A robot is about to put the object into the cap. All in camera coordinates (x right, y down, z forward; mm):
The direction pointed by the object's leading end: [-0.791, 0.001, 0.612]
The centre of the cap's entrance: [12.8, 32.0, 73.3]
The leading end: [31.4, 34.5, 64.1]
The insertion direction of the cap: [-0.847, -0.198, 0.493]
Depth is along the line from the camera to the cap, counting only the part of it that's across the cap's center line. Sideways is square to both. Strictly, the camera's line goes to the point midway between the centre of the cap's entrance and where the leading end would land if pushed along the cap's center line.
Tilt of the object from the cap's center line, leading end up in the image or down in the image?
down
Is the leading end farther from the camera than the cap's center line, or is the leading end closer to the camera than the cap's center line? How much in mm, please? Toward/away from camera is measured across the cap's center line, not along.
farther, 0.5 mm
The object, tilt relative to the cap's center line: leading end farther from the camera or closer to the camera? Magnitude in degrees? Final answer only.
farther, 12.0°
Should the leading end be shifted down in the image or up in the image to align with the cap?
down
